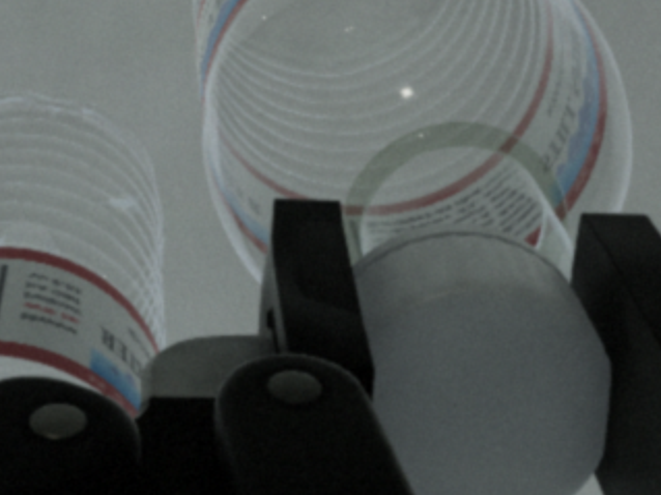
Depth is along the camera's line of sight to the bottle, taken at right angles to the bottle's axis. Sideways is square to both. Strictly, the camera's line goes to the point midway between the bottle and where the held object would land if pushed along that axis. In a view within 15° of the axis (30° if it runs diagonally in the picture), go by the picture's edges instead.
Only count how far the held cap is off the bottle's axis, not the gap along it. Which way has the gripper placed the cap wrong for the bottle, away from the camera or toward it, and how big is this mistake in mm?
Toward the camera, 8 mm.
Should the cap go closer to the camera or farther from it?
Farther
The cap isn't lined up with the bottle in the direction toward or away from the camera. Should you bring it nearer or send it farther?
Farther
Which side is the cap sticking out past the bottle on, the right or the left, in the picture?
left
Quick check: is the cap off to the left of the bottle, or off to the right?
It's off to the left.
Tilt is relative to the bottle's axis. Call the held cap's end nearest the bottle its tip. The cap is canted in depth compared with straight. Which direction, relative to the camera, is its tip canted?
Away from the camera
